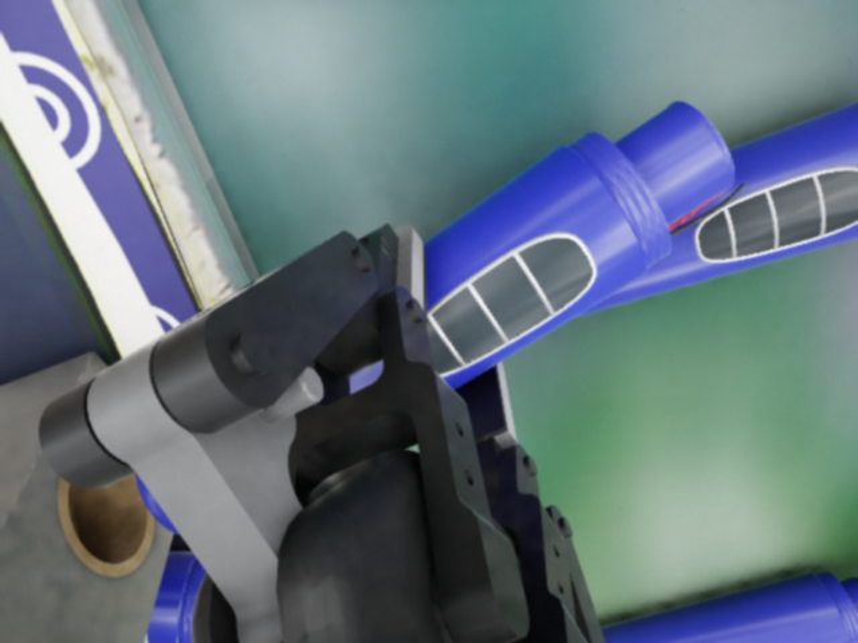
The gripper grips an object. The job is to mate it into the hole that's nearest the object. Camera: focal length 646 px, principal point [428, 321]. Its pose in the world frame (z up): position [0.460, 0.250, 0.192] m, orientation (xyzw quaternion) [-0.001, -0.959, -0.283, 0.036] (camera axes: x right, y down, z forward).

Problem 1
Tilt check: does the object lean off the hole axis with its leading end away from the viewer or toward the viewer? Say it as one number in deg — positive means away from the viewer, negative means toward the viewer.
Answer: 0

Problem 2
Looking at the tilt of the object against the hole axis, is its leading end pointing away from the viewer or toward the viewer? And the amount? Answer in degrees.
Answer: 0°

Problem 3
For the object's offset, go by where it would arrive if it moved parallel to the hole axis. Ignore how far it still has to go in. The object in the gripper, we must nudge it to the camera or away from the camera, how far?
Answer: Away from the camera, 15.2 mm.

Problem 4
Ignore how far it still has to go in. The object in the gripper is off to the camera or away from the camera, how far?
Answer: To the camera, 15.2 mm.

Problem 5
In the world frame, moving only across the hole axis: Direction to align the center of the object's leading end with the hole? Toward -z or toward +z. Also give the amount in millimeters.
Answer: 13.1 mm -z

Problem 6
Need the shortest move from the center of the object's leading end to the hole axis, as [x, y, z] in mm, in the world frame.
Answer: [-2.9, 7.3, -13.1]

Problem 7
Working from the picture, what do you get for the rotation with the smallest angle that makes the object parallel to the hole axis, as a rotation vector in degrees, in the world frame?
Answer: [-3, 8, -10]

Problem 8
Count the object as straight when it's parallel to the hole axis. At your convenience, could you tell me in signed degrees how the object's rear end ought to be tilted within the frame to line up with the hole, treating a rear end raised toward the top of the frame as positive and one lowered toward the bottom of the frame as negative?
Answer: -14°

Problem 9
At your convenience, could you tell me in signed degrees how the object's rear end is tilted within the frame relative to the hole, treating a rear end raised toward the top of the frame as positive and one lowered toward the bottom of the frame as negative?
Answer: +14°

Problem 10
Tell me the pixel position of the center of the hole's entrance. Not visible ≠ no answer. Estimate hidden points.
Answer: [110, 506]

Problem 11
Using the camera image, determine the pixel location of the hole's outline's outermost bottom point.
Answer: [125, 561]

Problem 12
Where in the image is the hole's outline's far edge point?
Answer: [144, 495]

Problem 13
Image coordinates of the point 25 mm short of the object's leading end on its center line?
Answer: [241, 447]

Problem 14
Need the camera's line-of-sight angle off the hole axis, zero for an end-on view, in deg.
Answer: 53

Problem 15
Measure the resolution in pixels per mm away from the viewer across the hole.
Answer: 2.2

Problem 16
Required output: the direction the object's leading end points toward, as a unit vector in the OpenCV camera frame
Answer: [-0.83, 0.55, 0.10]

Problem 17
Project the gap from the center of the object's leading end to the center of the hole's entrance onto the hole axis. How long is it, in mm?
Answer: 30.1 mm

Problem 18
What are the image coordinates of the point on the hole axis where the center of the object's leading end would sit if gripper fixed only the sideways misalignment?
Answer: [196, 477]

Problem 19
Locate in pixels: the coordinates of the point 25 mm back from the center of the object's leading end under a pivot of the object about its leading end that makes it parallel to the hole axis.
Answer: [249, 467]

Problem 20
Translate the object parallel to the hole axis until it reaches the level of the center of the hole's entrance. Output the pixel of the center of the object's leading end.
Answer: [78, 524]
